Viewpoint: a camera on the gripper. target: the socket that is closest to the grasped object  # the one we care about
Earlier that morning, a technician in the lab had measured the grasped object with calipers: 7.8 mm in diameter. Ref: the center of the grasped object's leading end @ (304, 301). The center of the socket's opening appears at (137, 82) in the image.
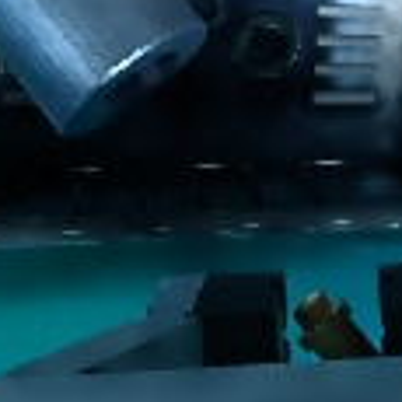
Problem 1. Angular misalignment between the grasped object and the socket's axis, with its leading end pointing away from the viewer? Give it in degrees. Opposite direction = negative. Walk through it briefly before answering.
If it were straight, the grasped object would be seen about 96° from end-on
It's seen about 98° from end-on
Its tail end leans 98 - 96 = 2° away from the viewer, so its leading end points toward the viewer
Final answer: -2
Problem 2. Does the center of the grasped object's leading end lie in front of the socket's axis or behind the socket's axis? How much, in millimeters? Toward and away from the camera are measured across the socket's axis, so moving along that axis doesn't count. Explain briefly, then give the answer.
Leading end at (304, 301), socket at (137, 82)
Gap along the axis ≈ 34.2 mm
Pushed straight in, it lands at (138, 91)
Its miss has a component of 7.7 px away from the viewer
Scale that way ≈ 1.63 px/mm
Offset = 7.7 / 1.63 = 4.7 mm
Final answer: behind, 4.7 mm
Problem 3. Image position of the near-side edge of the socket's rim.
(131, 73)
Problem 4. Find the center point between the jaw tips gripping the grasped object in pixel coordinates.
(334, 320)
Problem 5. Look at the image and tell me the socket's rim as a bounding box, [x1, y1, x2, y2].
[96, 51, 177, 113]
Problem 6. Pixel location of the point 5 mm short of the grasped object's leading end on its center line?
(330, 331)
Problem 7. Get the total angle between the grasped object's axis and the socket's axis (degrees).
3°
